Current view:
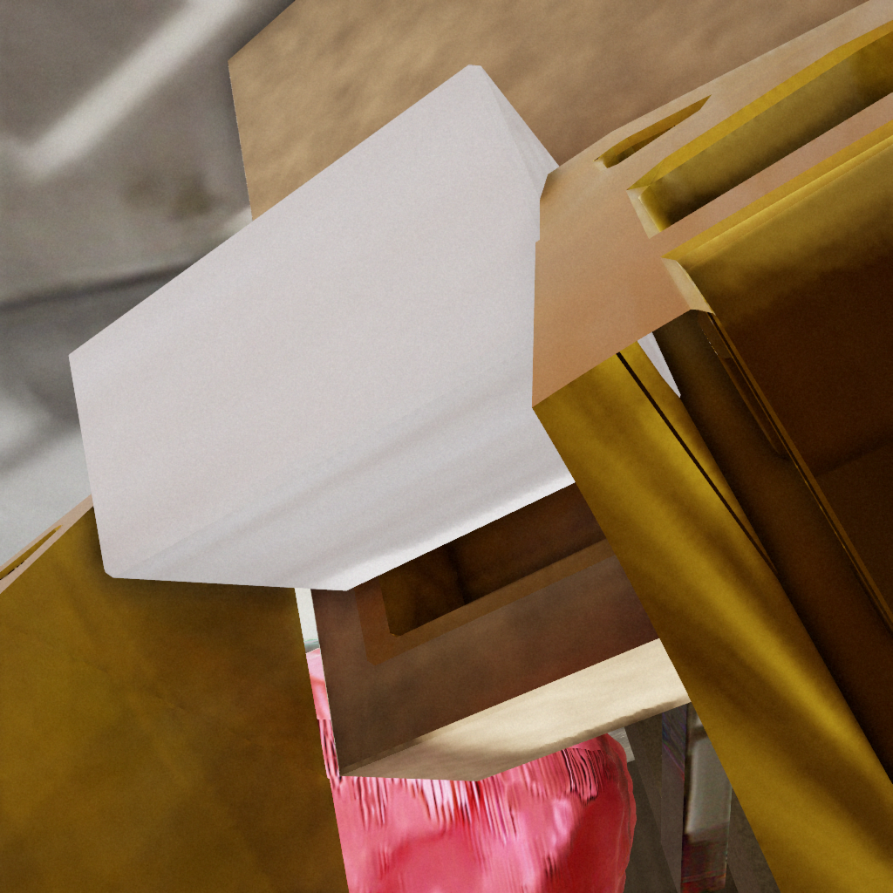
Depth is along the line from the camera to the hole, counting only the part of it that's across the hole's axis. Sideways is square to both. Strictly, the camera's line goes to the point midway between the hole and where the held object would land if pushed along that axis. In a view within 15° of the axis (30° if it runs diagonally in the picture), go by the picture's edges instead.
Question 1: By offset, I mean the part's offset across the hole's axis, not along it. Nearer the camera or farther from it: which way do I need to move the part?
Nearer the camera.

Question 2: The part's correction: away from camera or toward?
Toward the camera.

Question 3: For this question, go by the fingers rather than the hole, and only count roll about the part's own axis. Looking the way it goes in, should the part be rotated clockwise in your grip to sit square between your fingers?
No

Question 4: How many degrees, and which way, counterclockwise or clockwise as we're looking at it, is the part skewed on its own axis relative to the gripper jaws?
1.6 degrees clockwise

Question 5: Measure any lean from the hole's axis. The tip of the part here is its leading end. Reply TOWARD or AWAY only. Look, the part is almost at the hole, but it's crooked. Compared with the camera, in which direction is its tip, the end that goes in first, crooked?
AWAY

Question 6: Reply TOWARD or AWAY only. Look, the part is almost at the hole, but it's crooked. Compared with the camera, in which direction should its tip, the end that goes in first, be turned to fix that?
TOWARD

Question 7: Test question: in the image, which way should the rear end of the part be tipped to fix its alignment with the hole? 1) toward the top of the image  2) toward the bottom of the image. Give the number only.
1

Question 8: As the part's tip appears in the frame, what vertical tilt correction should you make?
Tip tilted down
